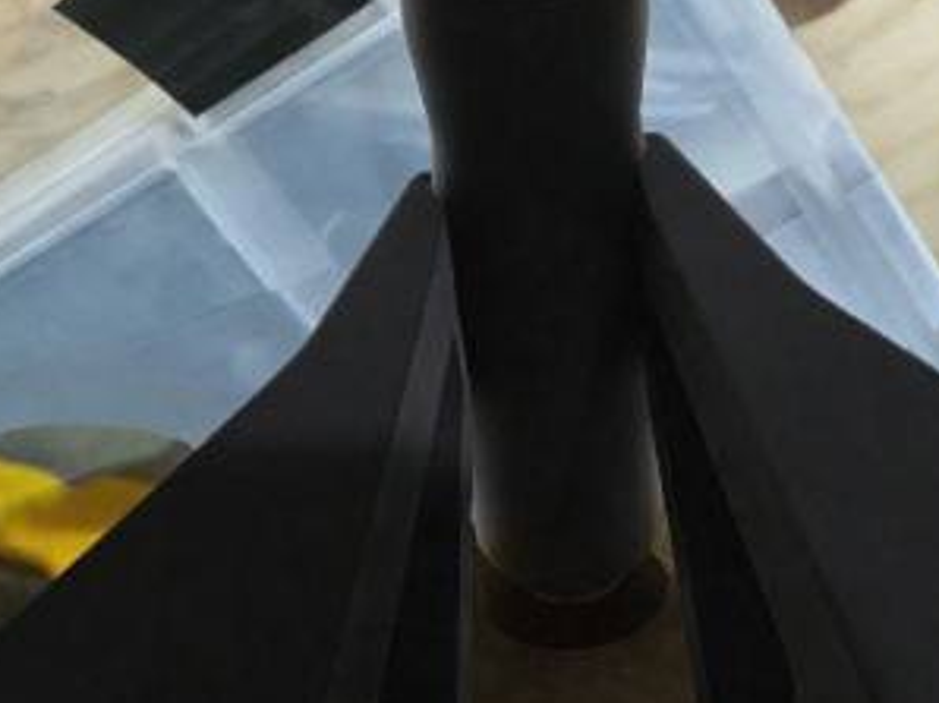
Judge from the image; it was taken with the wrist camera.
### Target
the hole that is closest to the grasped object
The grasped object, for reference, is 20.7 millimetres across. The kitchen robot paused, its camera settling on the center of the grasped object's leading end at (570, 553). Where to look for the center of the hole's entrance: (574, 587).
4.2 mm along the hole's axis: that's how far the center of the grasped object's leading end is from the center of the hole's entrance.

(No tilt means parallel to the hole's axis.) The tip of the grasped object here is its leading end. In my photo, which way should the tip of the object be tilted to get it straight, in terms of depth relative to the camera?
Toward the camera
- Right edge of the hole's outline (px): (668, 578)
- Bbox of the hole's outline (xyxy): [479, 530, 668, 650]
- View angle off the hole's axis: 48.2°
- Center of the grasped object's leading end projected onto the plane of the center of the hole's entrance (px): (573, 578)
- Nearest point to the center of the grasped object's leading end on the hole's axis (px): (572, 561)
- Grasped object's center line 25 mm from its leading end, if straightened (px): (556, 380)
